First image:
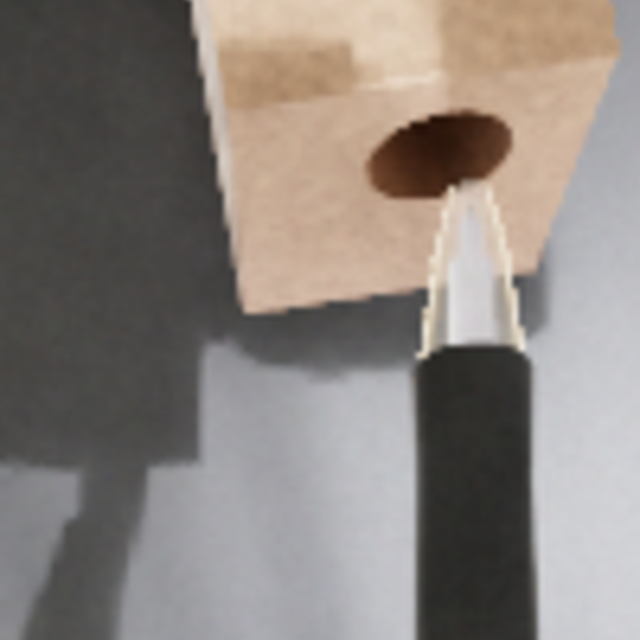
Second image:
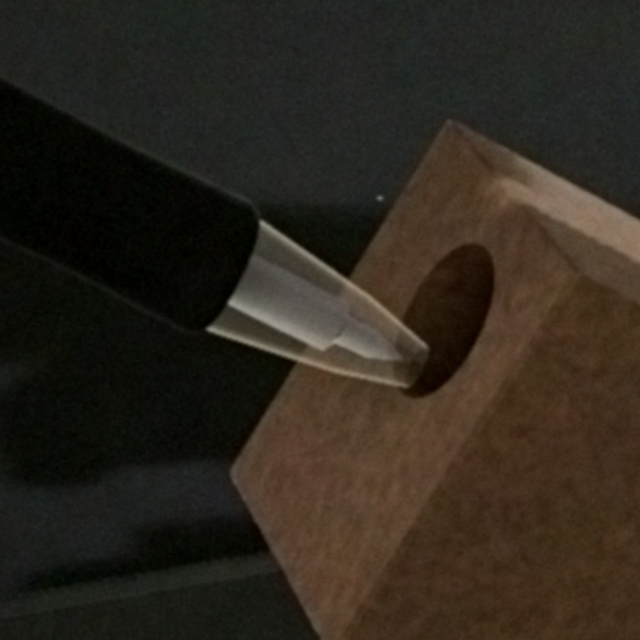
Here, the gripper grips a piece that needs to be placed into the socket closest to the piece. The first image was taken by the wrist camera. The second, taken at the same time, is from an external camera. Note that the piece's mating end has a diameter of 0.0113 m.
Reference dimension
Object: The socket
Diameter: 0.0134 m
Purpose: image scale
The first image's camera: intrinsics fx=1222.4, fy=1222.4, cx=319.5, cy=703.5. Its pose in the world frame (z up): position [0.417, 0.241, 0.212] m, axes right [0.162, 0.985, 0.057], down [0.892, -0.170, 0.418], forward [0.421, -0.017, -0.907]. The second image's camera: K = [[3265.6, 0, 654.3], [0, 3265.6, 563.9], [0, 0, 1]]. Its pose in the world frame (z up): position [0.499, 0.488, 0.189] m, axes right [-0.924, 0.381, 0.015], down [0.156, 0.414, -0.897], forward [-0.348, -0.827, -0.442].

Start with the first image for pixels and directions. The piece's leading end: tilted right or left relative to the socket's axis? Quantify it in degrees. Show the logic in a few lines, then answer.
Leading end at [469, 190]
30 mm back along its center line: [474, 502]
If it were straight, that would be at [530, 495]
The difference has a component of 56.1 px left
At about 11.24 px/mm, that's 56.1 / 11.24 = 5.0 mm
Its tail end leans asin(5.0 / 30) = 10° that way, so its leading end points right
=> right, 10 degrees
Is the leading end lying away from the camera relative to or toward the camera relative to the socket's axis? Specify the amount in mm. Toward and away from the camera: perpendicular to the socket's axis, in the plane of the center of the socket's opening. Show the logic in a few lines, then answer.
The first image: leading end at [469, 190], socket at [439, 158]
The second image: leading end at [416, 366], socket at [443, 320]
Let g be the gap along the axis, d the offset away from the first image's camera, and s the offset to the right in the first image
s ≈ 2.1 mm
In the first image it looks 3.4 mm out along the axis: 0.86 g + 0.51 d - 0.01 s = 3.4
In the second image it looks 4.2 mm across the axis (down is positive): 1.0 d = 4.2
Solving: g = 1.5 mm, d = 4.2 mm
=> away, 4.2 mm
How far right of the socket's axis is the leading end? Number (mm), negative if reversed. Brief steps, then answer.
Leading end at [469, 190], socket at [439, 158]
Gap along the axis ≈ 1.4 mm
Pushed straight in, it lands at [466, 176]
Its miss has a component of 23.7 px right
Scale that way ≈ 11.07 px/mm
Offset = 23.7 / 11.07 = 2.1 mm
=> 2.1
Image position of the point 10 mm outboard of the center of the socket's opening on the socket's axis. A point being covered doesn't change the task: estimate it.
[459, 260]
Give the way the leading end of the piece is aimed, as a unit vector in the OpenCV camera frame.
[0.00, -0.99, 0.12]
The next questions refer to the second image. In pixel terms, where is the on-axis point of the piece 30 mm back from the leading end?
[75, 196]
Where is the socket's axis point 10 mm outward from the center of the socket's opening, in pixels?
[340, 269]
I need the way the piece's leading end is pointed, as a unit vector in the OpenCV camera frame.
[0.83, 0.41, 0.38]
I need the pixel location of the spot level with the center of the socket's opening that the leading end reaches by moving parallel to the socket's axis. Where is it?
[431, 373]
